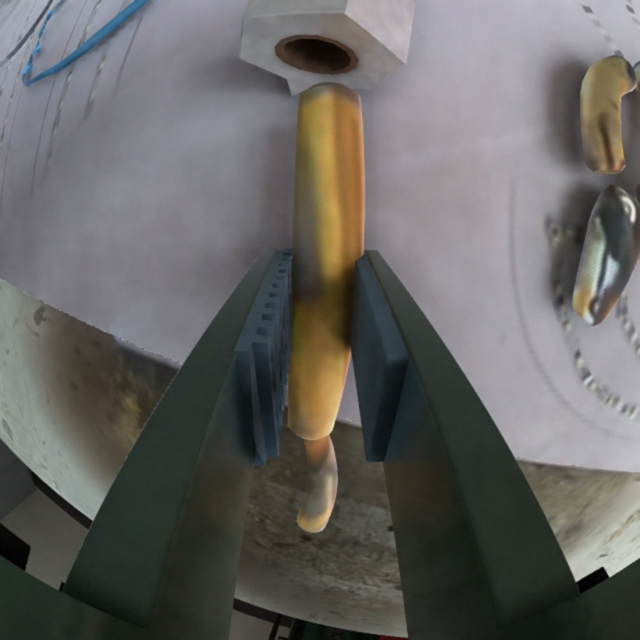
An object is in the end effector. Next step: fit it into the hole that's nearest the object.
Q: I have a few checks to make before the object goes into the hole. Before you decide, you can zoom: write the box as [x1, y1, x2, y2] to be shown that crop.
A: [180, 0, 500, 320]
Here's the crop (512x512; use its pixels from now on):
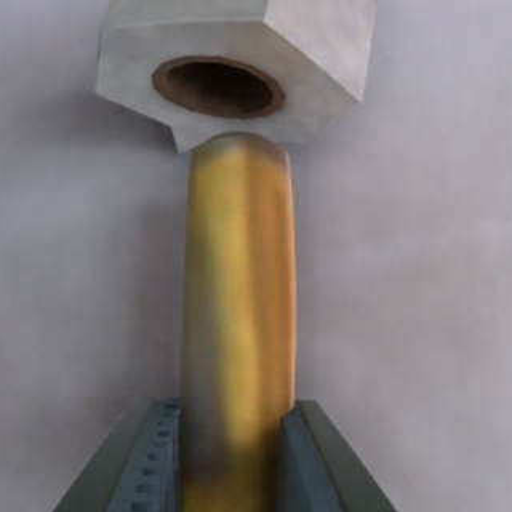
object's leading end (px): [241, 143]
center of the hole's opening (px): [217, 90]
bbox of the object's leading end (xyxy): [200, 126, 283, 159]
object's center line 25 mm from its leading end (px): [233, 286]
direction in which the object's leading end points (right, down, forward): [0.05, -0.96, -0.28]
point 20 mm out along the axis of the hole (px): [193, 198]
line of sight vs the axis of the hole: 61°
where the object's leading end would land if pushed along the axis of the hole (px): [249, 107]
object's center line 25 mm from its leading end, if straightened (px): [213, 284]

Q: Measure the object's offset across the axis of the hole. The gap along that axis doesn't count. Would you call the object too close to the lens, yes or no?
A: No

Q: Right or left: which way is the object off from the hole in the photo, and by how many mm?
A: Right, 5.6 mm

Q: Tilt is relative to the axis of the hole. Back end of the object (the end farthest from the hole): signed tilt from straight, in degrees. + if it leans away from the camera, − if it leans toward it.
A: -2°

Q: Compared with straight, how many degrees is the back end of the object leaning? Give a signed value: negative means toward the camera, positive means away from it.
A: -2°

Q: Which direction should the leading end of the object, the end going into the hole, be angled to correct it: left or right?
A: right

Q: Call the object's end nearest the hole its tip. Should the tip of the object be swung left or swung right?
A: It should be swung right.
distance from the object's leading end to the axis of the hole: 0.0071 m
